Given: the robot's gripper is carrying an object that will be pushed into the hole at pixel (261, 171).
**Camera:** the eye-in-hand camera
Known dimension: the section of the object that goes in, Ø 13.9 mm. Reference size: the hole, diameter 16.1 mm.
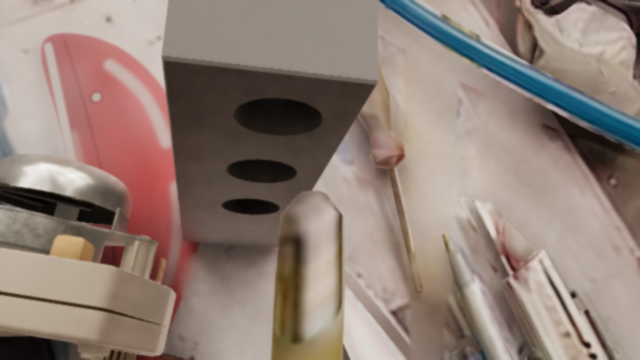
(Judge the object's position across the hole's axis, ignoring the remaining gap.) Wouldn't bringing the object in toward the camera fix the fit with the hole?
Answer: No
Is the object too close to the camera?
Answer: Yes.
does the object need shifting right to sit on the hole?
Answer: no
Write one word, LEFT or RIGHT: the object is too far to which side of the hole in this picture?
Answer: RIGHT
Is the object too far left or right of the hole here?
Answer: right
